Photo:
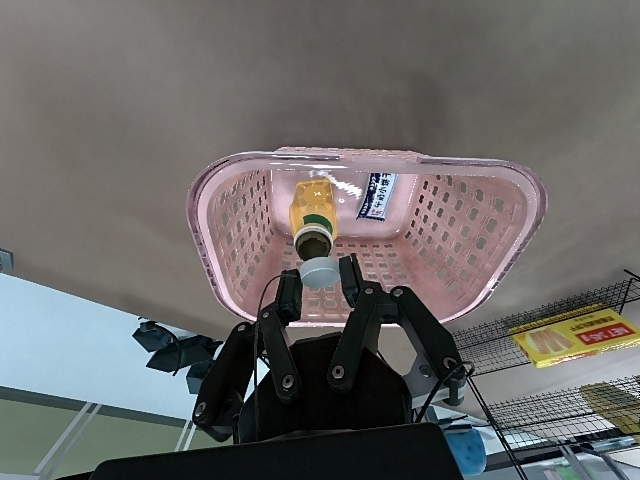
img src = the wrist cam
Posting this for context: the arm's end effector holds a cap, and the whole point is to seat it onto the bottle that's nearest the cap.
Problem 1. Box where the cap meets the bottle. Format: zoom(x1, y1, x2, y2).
zoom(270, 200, 370, 300)
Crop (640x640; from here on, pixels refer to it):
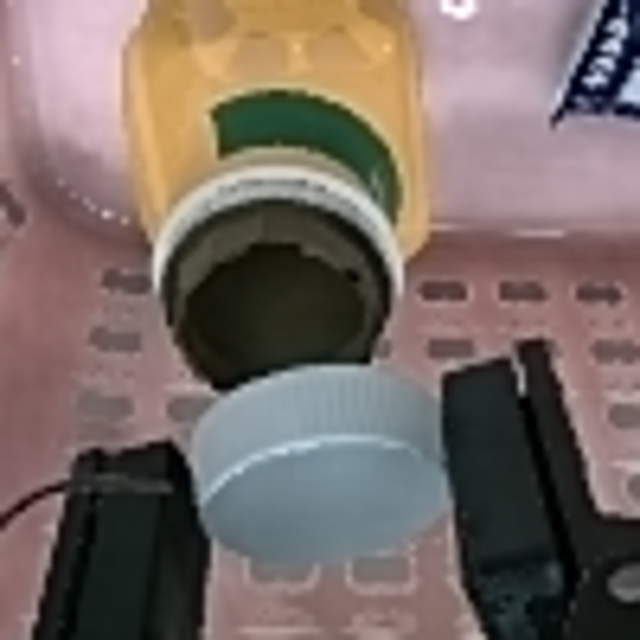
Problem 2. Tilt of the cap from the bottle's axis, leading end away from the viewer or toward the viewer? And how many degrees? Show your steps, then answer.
Leading end at [317, 435]
10 mm back along its center line: [325, 493]
If it were straight, that would be at [318, 480]
The difference has a component of 15.1 px away from the viewer
At about 4.98 px/mm, that's 15.1 / 4.98 = 3.0 mm
Its rear end leans asin(3.0 / 10) = 17° that way, so its leading end points toward the viewer
Final answer: Toward, 17°
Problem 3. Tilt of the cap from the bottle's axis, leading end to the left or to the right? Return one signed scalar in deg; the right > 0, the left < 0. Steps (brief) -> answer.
Leading end at [317, 435]
10 mm back along its center line: [325, 493]
If it were straight, that would be at [318, 480]
The difference has a component of 7.3 px to the right
At about 6.76 px/mm, that's 7.3 / 6.76 = 1.1 mm
Its rear end leans asin(1.1 / 10) = 6° that way, so its leading end points to the left
Final answer: -6
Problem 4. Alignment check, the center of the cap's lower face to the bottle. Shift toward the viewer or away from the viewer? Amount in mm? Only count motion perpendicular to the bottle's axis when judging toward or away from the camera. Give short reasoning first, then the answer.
Leading end at [317, 435], bottle at [275, 328]
Gap along the axis ≈ 14.1 mm
Pushed straight on, it lands at [316, 377]
Its miss has a component of 48.7 px away from the viewer
Scale that way ≈ 4.94 px/mm
Offset = 48.7 / 4.94 = 9.9 mm
Final answer: Toward, 9.9 mm
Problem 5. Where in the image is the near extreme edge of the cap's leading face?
[324, 363]
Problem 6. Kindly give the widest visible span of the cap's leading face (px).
253 px
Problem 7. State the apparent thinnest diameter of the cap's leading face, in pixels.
131 px
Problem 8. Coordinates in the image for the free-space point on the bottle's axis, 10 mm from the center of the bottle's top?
[275, 368]
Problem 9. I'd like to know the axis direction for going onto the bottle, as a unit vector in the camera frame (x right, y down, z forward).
[-0.01, -0.55, 0.83]
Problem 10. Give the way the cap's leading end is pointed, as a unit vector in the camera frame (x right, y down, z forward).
[-0.12, -0.78, 0.62]
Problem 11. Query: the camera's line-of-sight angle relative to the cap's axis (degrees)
59°
